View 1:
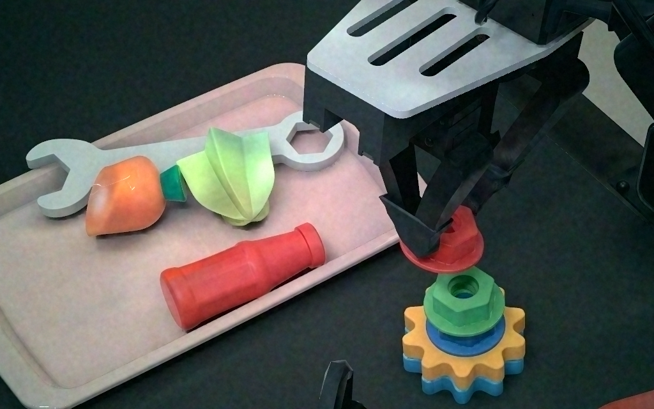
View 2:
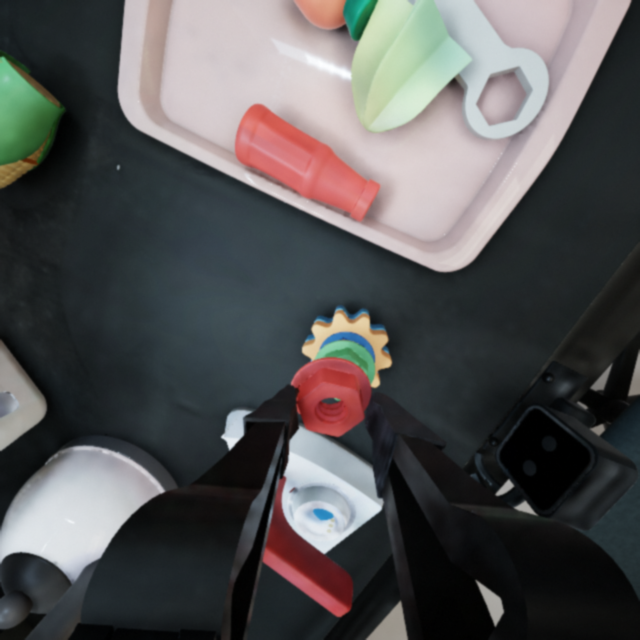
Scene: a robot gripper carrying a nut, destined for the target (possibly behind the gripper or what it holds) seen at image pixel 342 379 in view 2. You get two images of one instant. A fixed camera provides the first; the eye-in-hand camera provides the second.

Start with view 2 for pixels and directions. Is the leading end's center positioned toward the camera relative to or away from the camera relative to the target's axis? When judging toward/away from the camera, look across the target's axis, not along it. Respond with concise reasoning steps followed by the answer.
View 2: leading end at (330, 391), target at (342, 379)
View 1: leading end at (441, 243), target at (463, 286)
Let g be the gap along the axis, d the offset away from view 2's camera, and s the offset to the right in view 2
s ≈ -5.0 mm
In view 2 it looks 5.7 mm out along the axis: 0.46 g + 0.89 d + 0.03 s = 5.7
In view 1 it looks 17.6 mm out along the axis: 0.65 g - 0.47 d + 0.59 s = 17.6
Solving: g = 26.5 mm, d = -7.1 mm
Answer: Toward
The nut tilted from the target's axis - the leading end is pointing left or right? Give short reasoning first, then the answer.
Leading end at (330, 391)
10 mm back along its center line: (331, 406)
If it were straight, that would be at (328, 404)
The difference has a component of 3.3 px right
At about 2.53 px/mm, that's 3.3 / 2.53 = 1.3 mm
Its tail end leans asin(1.3 / 10) = 7° that way, so its leading end points left
Answer: Left
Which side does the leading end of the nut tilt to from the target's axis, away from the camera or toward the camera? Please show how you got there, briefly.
Leading end at (330, 391)
10 mm back along its center line: (331, 406)
If it were straight, that would be at (328, 404)
The difference has a component of 2.6 px away from the camera
At about 2.22 px/mm, that's 2.6 / 2.22 = 1.2 mm
Its tail end leans asin(1.2 / 10) = 7° that way, so its leading end points toward the camera
Answer: Toward
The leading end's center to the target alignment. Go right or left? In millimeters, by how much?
Right, 5.0 mm
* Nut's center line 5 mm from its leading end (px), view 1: (442, 234)
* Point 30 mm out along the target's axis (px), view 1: (462, 237)
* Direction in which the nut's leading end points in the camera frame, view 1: [-0.08, 0.71, 0.70]
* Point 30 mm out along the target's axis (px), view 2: (339, 412)
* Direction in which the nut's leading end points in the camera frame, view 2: [0.01, -0.40, 0.92]
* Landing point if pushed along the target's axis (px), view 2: (335, 365)
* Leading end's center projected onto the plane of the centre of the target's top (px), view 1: (443, 285)
